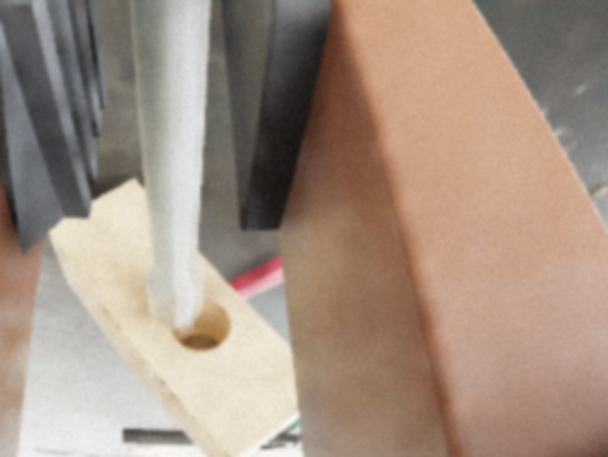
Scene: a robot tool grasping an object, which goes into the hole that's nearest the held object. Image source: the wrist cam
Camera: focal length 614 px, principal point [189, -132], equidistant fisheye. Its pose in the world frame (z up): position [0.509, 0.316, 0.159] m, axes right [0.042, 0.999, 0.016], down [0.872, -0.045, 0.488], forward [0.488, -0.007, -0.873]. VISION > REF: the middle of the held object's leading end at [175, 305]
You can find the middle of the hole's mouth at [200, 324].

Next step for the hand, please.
Swing the object's rear end 2° further from the camera, pivoting on its leading end. Move the object 7.2 mm to the right and 4.5 mm nearer to the camera. Then guide it straight in.
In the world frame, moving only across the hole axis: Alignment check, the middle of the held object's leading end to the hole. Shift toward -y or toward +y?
+y
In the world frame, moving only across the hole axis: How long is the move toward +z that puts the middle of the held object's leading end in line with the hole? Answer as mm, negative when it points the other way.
4.7
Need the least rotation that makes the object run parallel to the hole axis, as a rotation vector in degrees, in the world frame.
[0, -2, 0]
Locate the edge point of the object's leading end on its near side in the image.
[174, 328]
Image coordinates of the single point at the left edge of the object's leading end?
[149, 304]
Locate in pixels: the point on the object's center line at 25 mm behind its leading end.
[174, 275]
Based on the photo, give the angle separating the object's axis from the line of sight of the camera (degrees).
18
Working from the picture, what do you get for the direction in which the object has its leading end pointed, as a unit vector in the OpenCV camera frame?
[-0.01, 0.86, 0.52]
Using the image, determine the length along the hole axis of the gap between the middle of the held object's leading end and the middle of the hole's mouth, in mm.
4.7
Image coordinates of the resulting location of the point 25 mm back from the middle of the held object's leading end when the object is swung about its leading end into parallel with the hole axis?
[173, 272]
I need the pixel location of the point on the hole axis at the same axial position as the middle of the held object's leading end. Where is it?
[201, 319]
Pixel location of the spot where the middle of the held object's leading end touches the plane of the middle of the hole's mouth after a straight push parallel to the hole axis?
[175, 310]
